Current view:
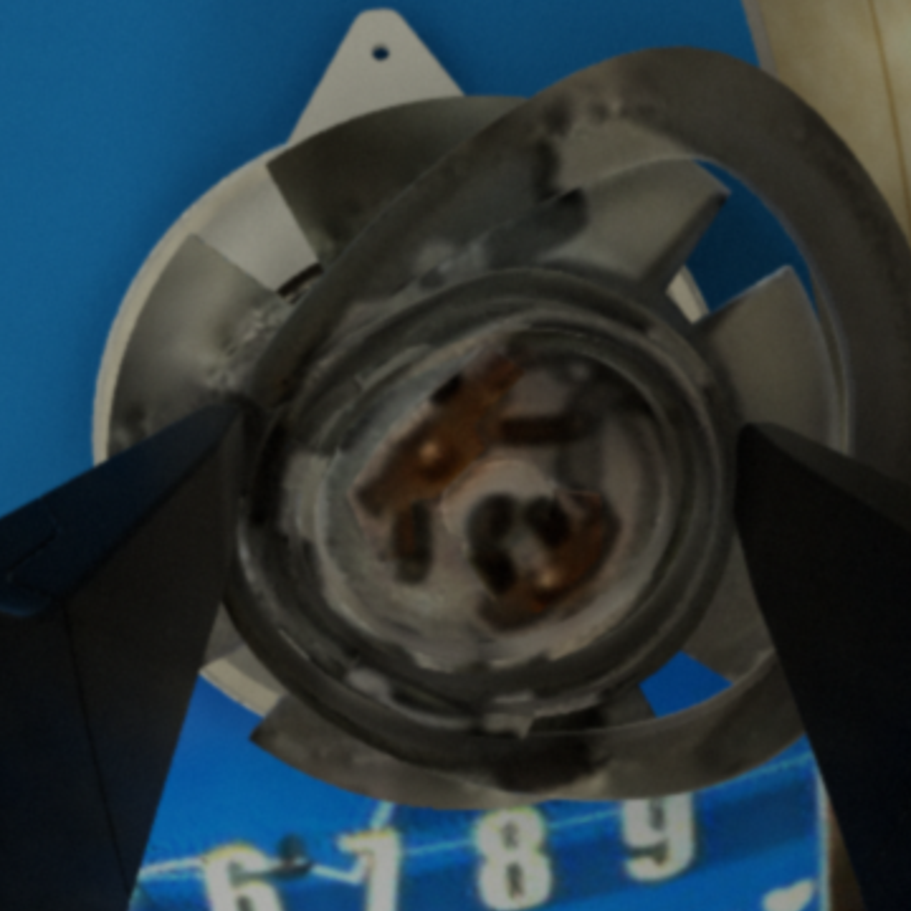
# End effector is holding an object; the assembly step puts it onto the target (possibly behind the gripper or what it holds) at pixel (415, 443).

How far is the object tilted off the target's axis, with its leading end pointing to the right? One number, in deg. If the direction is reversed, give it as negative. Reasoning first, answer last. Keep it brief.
Leading end at (485, 481)
10 mm back along its center line: (492, 501)
If it were straight, that would be at (492, 490)
The difference has a component of 0.5 px to the right
At about 8.23 px/mm, that's 0.5 / 8.23 = 0.1 mm
Its rear end leans asin(0.1 / 10) = 1° that way, so its leading end points to the left
=> -1
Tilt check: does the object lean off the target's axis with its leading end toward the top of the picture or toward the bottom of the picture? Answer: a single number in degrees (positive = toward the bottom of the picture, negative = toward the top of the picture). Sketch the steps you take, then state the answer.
Leading end at (485, 481)
10 mm back along its center line: (492, 501)
If it were straight, that would be at (492, 490)
The difference has a component of 10.5 px toward the bottom of the picture
At about 8.13 px/mm, that's 10.5 / 8.13 = 1.3 mm
Its rear end leans asin(1.3 / 10) = 7° that way, so its leading end points toward the top of the picture
=> -7
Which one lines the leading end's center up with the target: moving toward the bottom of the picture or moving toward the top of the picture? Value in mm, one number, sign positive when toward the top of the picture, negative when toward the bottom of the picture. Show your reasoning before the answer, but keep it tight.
Leading end at (485, 481), target at (415, 443)
Gap along the axis ≈ 27.8 mm
Pushed straight on, it lands at (469, 461)
Its miss has a component of 18.4 px toward the bottom of the picture
Scale that way ≈ 6.19 px/mm
Offset = 18.4 / 6.19 = 3.0 mm
=> 3.0
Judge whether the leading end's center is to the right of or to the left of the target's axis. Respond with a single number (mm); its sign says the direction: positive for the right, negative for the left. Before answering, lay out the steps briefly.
Leading end at (485, 481), target at (415, 443)
Gap along the axis ≈ 27.8 mm
Pushed straight on, it lands at (469, 461)
Its miss has a component of 54.3 px to the right
Scale that way ≈ 6.24 px/mm
Offset = 54.3 / 6.24 = 8.7 mm
=> 8.7
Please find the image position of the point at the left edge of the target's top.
(90, 437)
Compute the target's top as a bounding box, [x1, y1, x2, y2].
[92, 115, 734, 754]
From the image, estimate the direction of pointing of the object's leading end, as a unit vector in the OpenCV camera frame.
[-0.01, -0.02, 1.00]
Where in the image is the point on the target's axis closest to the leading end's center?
(418, 459)
